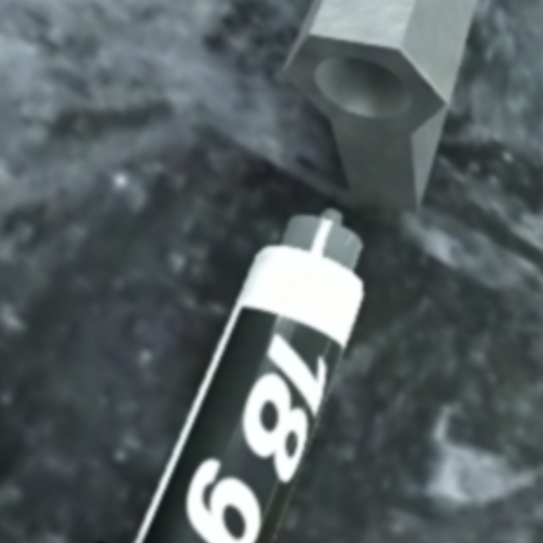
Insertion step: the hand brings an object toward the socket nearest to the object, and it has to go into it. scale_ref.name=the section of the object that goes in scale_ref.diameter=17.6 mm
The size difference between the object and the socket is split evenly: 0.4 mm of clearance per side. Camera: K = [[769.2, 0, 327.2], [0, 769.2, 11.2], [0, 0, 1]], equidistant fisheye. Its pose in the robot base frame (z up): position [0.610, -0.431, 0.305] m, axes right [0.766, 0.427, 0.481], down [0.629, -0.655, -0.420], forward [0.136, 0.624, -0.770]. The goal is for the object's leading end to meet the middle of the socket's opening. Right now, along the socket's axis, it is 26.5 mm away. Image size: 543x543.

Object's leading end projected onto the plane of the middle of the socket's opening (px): [379, 81]

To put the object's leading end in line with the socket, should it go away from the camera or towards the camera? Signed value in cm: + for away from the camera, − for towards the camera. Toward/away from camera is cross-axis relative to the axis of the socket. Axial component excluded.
0.4

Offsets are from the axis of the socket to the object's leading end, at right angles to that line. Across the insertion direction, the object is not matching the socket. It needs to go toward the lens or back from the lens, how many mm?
Back from the lens, 4 mm.
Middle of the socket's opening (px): [362, 88]
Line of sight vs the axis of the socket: 58 degrees
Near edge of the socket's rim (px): [371, 61]
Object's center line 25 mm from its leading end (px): [280, 351]

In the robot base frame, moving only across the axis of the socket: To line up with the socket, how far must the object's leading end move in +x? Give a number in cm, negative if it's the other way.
-0.1
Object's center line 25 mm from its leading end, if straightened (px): [282, 351]
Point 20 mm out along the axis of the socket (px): [328, 181]
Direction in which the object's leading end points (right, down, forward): [0.32, -0.73, 0.60]
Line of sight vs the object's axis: 67 degrees
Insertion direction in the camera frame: [0.31, -0.74, 0.60]

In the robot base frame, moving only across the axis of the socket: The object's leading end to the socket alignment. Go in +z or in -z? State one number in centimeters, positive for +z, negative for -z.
-0.5

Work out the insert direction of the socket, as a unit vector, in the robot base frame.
[-0.14, 0.99, 0.00]
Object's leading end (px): [334, 210]

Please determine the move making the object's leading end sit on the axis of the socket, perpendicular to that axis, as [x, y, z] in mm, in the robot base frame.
[-0.7, -0.1, -4.9]
